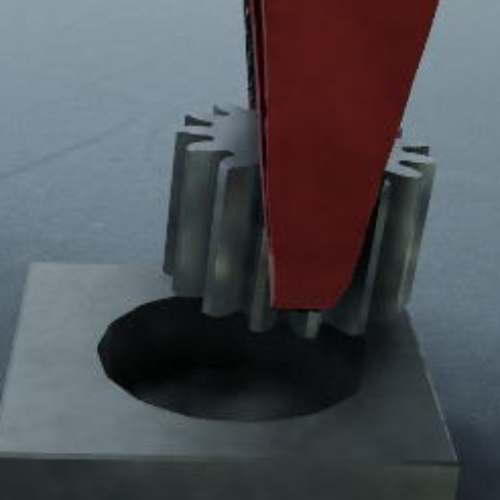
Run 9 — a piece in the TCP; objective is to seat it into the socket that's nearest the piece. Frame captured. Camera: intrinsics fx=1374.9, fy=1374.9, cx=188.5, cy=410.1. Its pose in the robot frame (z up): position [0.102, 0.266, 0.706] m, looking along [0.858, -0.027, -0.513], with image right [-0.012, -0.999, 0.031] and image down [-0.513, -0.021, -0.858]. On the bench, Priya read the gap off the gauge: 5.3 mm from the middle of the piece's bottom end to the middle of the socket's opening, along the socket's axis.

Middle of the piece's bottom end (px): (285, 284)
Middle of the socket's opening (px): (234, 351)
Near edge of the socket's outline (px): (227, 422)
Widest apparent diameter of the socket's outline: 273 px
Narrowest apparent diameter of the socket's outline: 130 px
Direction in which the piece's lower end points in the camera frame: [-0.10, 0.86, 0.50]
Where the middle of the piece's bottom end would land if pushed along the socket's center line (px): (283, 311)
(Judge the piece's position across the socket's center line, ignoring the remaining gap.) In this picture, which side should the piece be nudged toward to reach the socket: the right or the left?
It should be nudged toward the left.
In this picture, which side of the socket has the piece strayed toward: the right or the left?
It has strayed toward the right.
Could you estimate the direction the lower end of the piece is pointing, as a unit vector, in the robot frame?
[-0.01, 0.07, -1.00]
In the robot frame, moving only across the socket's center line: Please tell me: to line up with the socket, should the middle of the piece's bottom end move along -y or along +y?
+y
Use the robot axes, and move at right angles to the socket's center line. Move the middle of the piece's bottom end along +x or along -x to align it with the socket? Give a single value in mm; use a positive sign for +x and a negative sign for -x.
-14.9
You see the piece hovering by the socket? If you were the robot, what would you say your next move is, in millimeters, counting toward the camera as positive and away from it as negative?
+15.6 mm
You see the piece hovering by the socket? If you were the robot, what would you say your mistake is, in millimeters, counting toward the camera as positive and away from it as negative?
-15.6 mm
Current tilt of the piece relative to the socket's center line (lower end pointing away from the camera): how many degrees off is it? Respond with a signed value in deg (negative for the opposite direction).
-1.1
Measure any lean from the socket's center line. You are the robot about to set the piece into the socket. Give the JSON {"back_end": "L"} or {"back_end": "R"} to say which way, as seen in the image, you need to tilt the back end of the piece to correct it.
{"back_end": "L"}
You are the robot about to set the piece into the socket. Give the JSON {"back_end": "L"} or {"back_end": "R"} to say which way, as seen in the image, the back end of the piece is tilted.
{"back_end": "R"}
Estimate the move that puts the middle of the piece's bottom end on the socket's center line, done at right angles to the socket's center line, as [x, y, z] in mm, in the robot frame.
[-14.9, 9.1, 0.0]
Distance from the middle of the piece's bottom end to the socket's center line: 17.4 mm
